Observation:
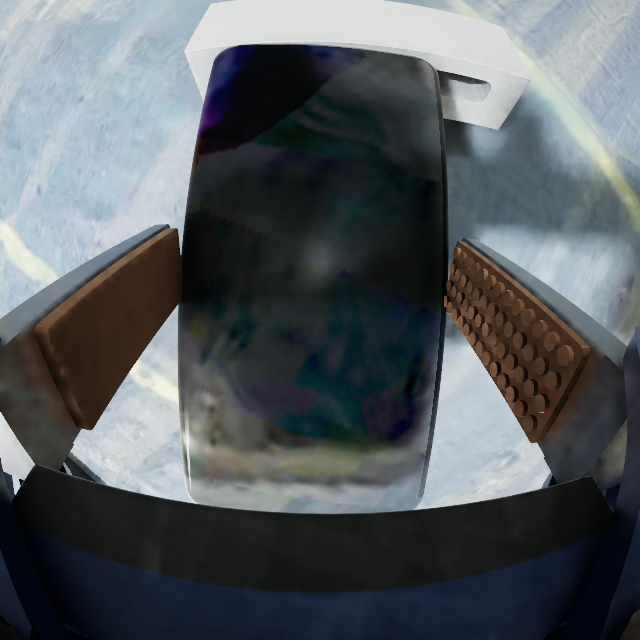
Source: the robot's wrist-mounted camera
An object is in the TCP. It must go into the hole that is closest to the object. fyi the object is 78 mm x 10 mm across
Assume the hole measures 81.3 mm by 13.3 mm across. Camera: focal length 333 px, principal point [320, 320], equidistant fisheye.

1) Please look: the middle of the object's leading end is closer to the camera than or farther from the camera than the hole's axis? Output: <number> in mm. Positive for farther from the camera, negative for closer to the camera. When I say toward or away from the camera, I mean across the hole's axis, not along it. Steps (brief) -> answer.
Leading end at [327, 49], hole at [395, 75]
Gap along the axis ≈ 5.4 mm
Pushed straight in, it lands at [327, 42]
Its miss has a component of 35.8 px closer to the camera
Scale that way ≈ 1.98 px/mm
Offset = 35.8 / 1.98 = 18.1 mm
Answer: -18.1
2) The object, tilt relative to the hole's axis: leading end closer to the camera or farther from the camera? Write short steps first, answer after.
Leading end at [327, 49]
50 mm back along its center line: [320, 170]
If it were straight, that would be at [322, 151]
The difference has a component of 22.7 px farther from the camera
At about 2.14 px/mm, that's 22.7 / 2.14 = 10.6 mm
Its rear end leans asin(10.6 / 50) = 12° that way, so its leading end points closer to the camera
Answer: closer
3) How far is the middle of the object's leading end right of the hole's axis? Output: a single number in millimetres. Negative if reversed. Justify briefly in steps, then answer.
Leading end at [327, 49], hole at [395, 75]
Gap along the axis ≈ 5.4 mm
Pushed straight in, it lands at [327, 42]
Its miss has a component of 65.1 px left
Scale that way ≈ 2.66 px/mm
Offset = 65.1 / 2.66 = 24.5 mm
Answer: -24.5
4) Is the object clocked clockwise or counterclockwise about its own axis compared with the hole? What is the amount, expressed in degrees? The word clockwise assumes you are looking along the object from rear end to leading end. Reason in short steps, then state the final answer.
Across its leading end, its midline runs from [229, 50] to [424, 63]
Matched to the hole, that would run from [230, 52] to [425, 60]
So it's rolled about 2° clockwise
Answer: clockwise, 2°
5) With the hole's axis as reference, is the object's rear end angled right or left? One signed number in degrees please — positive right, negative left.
-3
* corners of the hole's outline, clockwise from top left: [290, 57], [494, 83], [482, 104], [292, 82]
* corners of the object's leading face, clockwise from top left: [227, 42], [427, 55], [420, 69], [231, 57]
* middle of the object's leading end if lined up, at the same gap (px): [396, 84]
